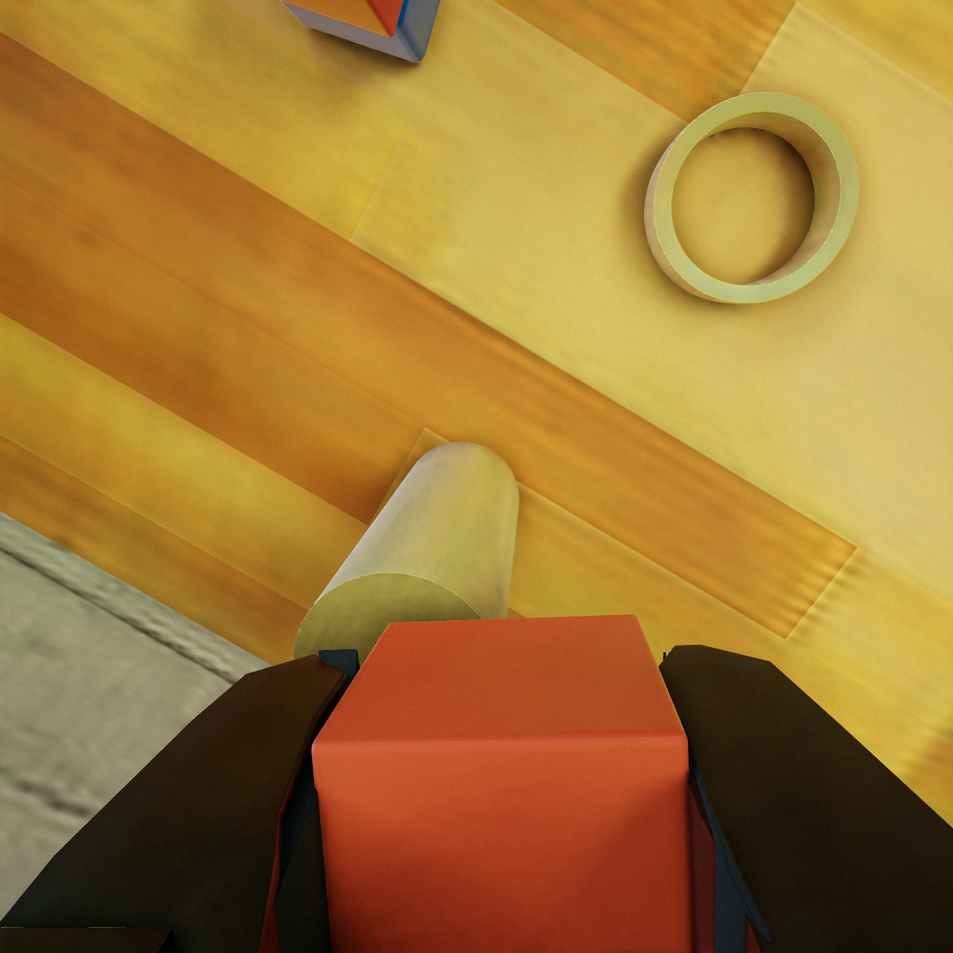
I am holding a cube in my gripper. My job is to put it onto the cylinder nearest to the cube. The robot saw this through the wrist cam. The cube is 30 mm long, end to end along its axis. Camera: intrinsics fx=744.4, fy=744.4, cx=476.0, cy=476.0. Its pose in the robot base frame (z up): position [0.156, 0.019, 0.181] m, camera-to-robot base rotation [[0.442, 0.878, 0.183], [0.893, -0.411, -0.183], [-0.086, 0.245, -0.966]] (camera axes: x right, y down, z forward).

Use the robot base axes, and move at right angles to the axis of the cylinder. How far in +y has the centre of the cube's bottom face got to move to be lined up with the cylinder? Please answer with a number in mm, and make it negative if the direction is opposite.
-15
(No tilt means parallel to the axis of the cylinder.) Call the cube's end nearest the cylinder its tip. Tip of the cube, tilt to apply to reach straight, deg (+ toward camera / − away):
8°
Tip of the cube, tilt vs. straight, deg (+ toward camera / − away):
-8°
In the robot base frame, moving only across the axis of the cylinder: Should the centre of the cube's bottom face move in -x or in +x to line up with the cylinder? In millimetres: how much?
-x, 8 mm
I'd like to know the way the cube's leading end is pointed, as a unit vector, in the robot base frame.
[0.13, -0.06, -0.99]
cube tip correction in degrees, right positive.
-2
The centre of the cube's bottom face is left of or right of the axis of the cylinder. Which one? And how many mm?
Right, 17 mm
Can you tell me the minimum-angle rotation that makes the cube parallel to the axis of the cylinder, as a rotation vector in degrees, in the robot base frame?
[3, 7, 0]
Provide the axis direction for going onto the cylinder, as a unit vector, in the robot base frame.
[0.00, 0.00, -1.00]
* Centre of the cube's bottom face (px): (518, 737)
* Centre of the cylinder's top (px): (395, 671)
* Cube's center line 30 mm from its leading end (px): (505, 910)
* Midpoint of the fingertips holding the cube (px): (514, 746)
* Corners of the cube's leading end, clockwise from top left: (387, 620), (637, 611), (647, 854), (406, 855)
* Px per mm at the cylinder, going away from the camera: 6.5
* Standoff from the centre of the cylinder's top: 14 mm
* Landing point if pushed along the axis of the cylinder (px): (521, 678)
